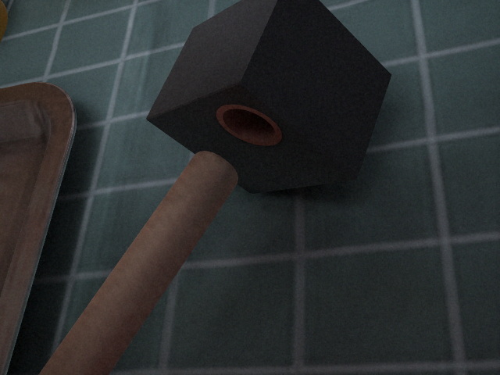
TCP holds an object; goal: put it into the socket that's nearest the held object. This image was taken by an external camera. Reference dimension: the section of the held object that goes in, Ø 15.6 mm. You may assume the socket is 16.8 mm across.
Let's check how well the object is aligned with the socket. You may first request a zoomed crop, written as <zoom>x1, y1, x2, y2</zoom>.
<zoom>90, 50, 340, 300</zoom>
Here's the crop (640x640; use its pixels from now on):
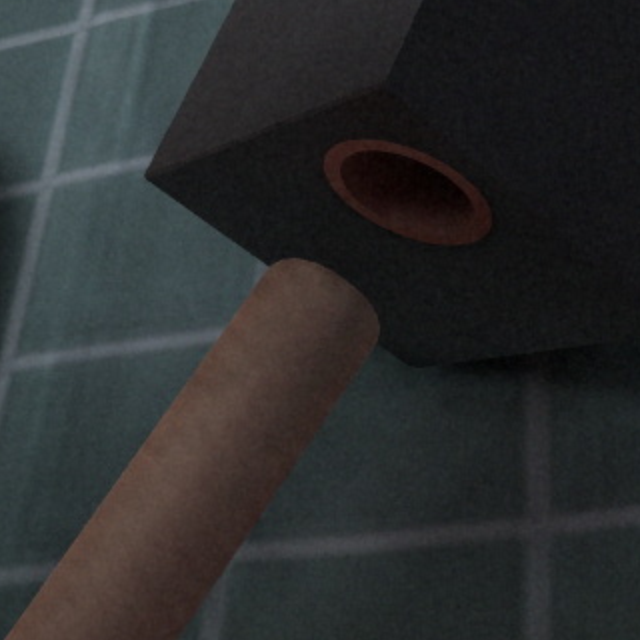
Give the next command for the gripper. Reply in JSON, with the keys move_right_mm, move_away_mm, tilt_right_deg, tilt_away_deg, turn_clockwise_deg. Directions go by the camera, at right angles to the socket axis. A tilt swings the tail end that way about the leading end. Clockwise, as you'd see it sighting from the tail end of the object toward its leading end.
{"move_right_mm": 3.3, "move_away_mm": -8.6, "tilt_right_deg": 10, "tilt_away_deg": -7, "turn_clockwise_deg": 0}
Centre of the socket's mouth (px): [407, 194]
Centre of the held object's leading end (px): [335, 287]
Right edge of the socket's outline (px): [472, 223]
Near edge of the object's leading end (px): [340, 269]
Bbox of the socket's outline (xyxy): [340, 150, 474, 235]
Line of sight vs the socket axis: 62 deg
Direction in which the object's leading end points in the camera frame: [0.53, -0.80, 0.27]
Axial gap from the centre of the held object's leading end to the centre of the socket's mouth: 10.7 mm
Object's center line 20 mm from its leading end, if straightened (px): [269, 434]
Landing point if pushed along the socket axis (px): [368, 213]
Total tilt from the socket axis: 12 deg
